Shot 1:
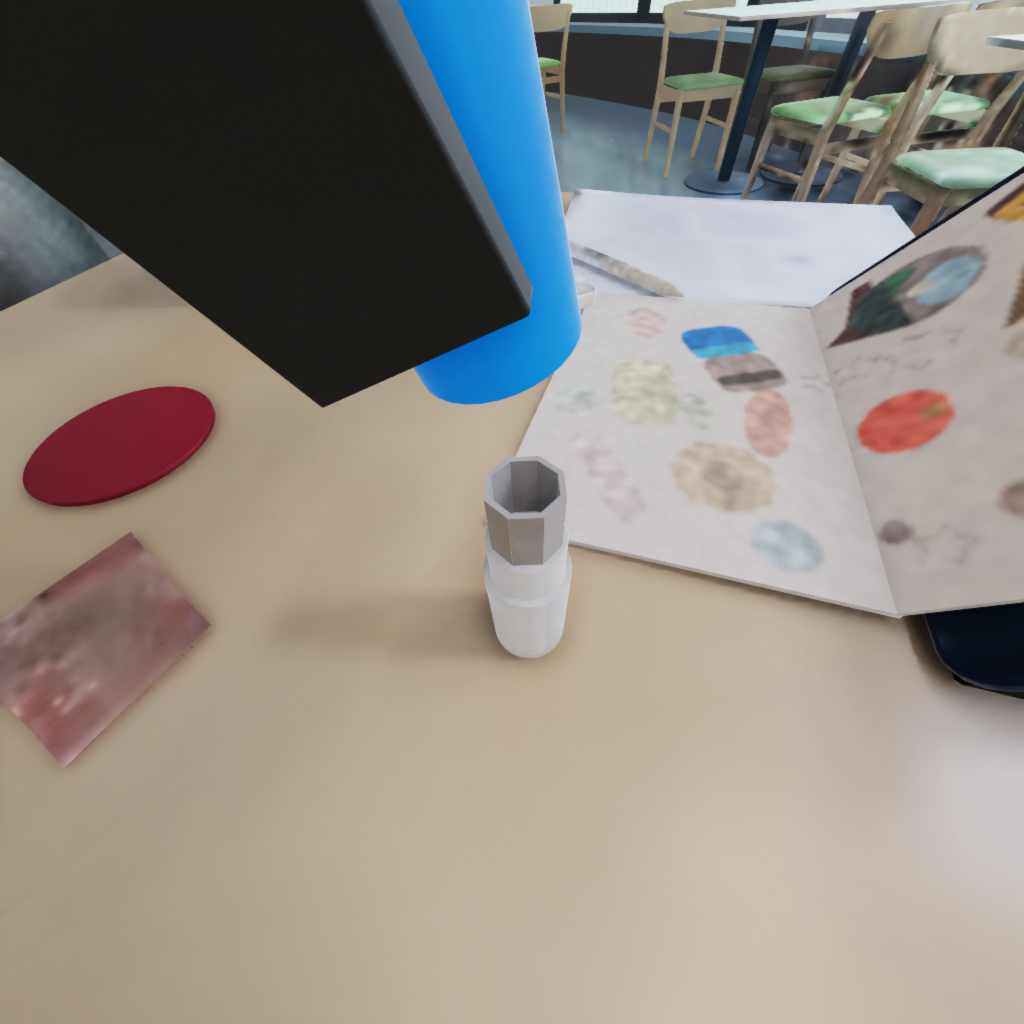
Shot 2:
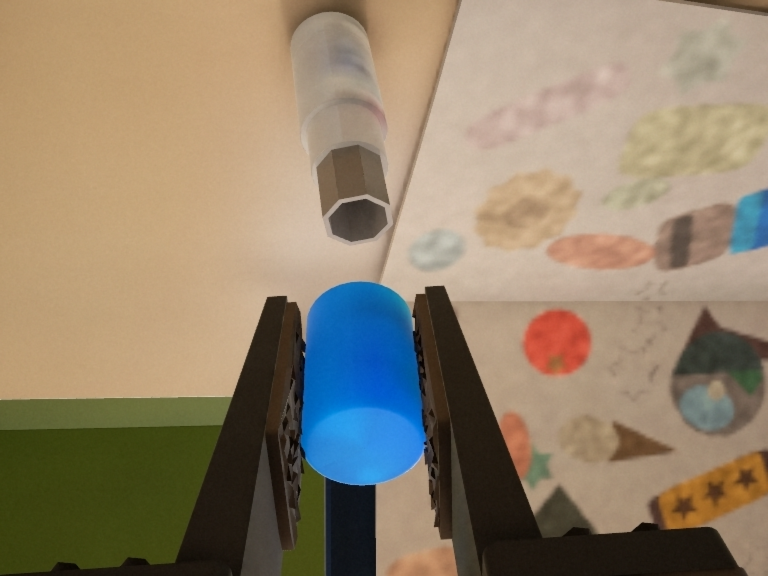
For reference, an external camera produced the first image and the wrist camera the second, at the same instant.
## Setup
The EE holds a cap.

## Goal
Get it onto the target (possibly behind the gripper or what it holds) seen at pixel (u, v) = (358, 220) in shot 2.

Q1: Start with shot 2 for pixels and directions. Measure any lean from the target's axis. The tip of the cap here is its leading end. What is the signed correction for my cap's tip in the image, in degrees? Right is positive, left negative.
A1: -3.8°

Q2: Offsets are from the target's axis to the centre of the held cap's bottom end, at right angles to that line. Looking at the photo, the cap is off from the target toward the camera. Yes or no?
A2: Yes

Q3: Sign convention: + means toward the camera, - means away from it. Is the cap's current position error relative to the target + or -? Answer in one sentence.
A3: The error is +.

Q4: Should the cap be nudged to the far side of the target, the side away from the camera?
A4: Yes

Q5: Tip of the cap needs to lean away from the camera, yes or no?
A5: No

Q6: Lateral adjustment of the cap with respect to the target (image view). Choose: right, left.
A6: Right

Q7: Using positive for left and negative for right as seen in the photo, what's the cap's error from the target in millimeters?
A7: +4 mm

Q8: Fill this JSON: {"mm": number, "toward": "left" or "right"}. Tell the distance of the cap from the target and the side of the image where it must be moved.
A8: {"mm": 4, "toward": "right"}
